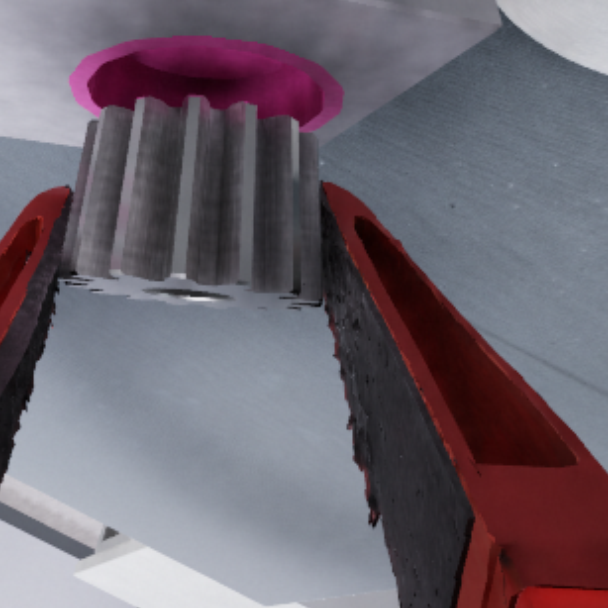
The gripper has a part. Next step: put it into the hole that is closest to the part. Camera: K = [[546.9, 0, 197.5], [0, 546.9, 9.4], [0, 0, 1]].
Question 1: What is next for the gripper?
It's lined up and straight, so guide it straight in.
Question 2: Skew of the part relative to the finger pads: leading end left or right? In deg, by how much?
Right, 2°
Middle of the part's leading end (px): (202, 140)
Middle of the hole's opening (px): (205, 101)
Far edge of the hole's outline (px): (202, 139)
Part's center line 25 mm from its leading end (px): (189, 290)
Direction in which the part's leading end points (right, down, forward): [0.08, -0.84, 0.54]
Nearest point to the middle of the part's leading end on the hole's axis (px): (202, 141)
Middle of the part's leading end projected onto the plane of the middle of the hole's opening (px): (204, 101)
